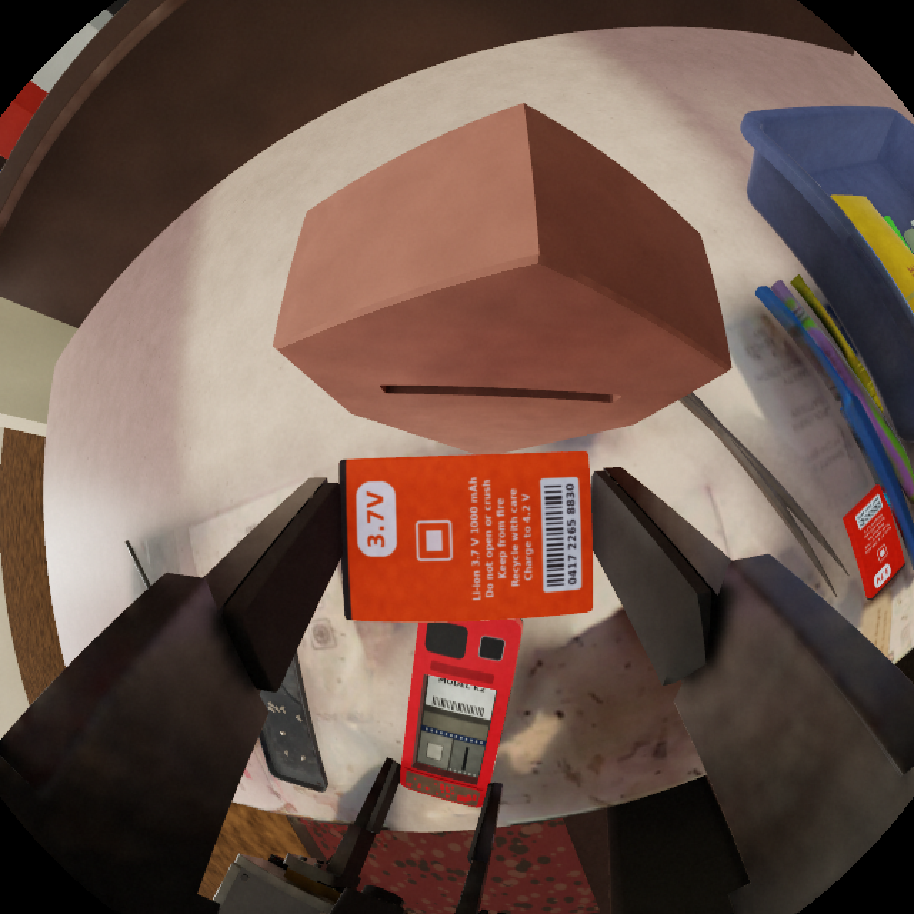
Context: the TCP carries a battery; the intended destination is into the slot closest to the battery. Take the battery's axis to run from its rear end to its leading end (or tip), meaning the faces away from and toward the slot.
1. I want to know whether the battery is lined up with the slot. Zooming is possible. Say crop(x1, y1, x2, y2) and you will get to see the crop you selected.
crop(180, 200, 740, 760)
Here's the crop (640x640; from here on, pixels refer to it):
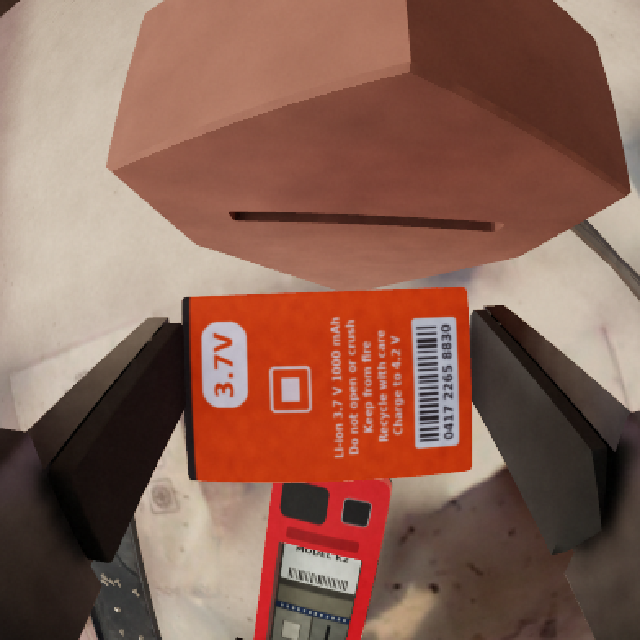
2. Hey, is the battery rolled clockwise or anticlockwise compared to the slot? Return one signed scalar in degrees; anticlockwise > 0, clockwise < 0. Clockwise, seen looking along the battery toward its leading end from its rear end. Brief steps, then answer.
Across its leading end, its midline runs from (184, 297) to (464, 288)
Matched to the slot, that would run from (185, 297) to (464, 287)
So it's rolled about 1° clockwise
Final answer: -1
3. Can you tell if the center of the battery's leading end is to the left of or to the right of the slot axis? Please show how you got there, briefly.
Leading end at (324, 292), slot at (368, 219)
Gap along the axis ≈ 14.2 mm
Pushed straight in, it lands at (327, 216)
Its miss has a component of 41.5 px to the left
Scale that way ≈ 5.35 px/mm
Offset = 41.5 / 5.35 = 7.8 mm
Final answer: Left
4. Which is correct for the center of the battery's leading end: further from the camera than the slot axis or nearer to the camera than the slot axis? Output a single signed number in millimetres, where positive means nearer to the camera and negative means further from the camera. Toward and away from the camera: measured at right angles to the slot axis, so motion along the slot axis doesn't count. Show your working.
Leading end at (324, 292), slot at (368, 219)
Gap along the axis ≈ 14.2 mm
Pushed straight in, it lands at (327, 216)
Its miss has a component of 2.0 px nearer to the camera
Scale that way ≈ 1.6 px/mm
Offset = 2.0 / 1.6 = 1.2 mm
Final answer: 1.2
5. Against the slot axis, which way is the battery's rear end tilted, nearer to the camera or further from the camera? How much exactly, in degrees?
Further, 1°
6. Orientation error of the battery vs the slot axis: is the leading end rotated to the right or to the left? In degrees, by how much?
Left, 4°
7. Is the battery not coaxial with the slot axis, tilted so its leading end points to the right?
No
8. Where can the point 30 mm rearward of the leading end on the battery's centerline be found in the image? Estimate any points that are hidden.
(330, 458)
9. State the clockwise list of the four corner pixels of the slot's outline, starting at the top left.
(227, 211), (506, 223), (495, 232), (233, 221)
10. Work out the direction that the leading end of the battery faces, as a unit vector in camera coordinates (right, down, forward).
[-0.03, -0.99, 0.12]
